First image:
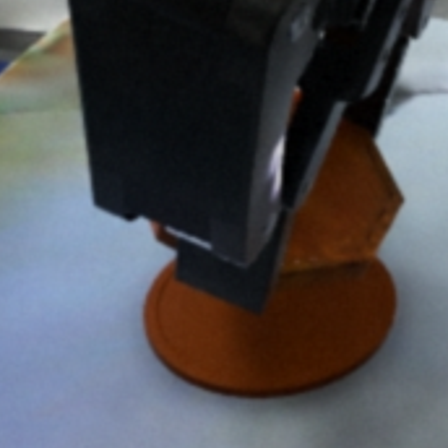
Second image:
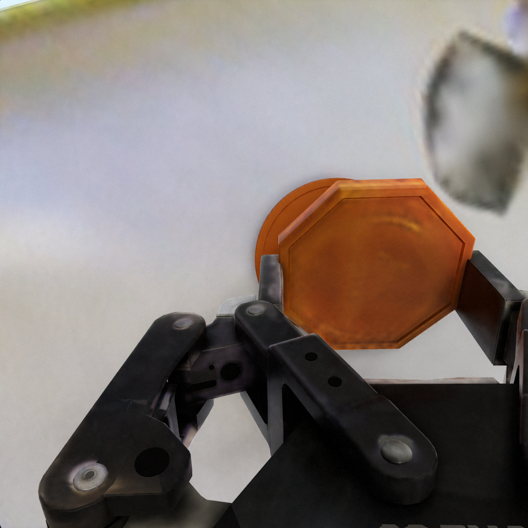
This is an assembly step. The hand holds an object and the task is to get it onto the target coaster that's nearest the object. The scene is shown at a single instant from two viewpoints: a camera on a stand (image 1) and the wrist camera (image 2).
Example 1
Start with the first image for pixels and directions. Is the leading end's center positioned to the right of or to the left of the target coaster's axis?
Left

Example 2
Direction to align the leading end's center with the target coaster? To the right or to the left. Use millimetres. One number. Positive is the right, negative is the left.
2

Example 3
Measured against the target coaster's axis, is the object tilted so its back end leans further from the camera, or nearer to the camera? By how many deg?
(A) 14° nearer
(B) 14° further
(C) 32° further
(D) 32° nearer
A

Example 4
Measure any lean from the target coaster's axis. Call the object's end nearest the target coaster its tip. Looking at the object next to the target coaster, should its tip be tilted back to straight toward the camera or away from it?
Its tip should be tilted back toward the camera.

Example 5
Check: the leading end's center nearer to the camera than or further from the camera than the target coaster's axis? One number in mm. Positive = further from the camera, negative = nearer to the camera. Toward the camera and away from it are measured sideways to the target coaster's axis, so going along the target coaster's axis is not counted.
6

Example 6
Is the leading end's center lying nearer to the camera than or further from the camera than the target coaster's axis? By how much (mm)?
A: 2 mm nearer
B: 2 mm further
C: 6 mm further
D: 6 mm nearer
C

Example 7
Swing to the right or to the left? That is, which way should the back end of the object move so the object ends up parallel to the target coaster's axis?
Left

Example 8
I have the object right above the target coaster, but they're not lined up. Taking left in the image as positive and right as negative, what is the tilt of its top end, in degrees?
-14°
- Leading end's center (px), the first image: [271, 187]
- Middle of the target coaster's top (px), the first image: [277, 296]
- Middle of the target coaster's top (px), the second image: [334, 259]
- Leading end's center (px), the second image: [368, 265]
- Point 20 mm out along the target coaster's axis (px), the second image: [346, 269]
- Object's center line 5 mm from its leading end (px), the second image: [371, 273]
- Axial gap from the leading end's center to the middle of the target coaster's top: 33 mm
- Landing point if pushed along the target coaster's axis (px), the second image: [345, 249]
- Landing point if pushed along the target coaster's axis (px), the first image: [271, 282]

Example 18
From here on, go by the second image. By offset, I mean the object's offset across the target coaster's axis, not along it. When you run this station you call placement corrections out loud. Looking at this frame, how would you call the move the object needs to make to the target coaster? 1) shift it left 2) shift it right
1

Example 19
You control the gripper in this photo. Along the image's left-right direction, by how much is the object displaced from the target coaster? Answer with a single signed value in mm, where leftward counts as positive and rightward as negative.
-4 mm
